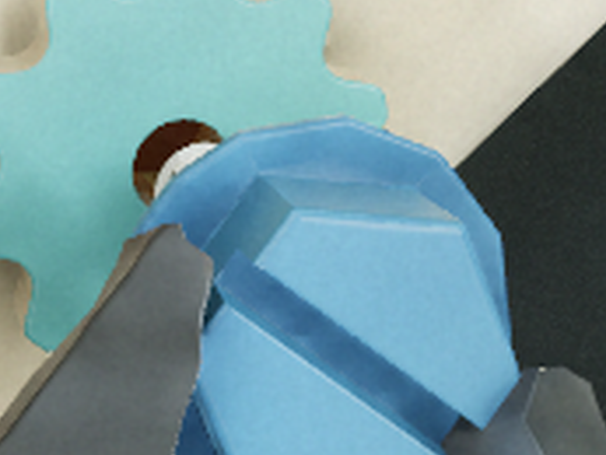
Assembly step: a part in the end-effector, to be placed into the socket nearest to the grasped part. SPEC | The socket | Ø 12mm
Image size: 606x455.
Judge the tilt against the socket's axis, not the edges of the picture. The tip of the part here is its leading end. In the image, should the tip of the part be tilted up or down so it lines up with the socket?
up

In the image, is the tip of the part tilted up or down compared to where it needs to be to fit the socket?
down

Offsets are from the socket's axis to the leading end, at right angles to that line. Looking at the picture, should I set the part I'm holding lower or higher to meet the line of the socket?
higher

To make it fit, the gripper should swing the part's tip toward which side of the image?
Left

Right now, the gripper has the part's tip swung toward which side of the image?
Right

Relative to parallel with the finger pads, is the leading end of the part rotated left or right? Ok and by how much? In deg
Left, 1°
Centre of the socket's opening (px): (182, 169)
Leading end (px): (200, 185)
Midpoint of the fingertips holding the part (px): (335, 320)
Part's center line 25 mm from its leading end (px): (252, 244)
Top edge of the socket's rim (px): (182, 119)
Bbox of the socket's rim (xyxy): [132, 119, 230, 218]
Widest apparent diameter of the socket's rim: 102 px
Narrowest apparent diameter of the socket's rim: 94 px
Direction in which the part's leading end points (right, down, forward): [-0.20, -0.07, 0.98]
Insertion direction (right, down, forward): [-0.25, -0.14, 0.96]
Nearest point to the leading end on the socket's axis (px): (188, 177)
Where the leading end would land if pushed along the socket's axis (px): (193, 177)
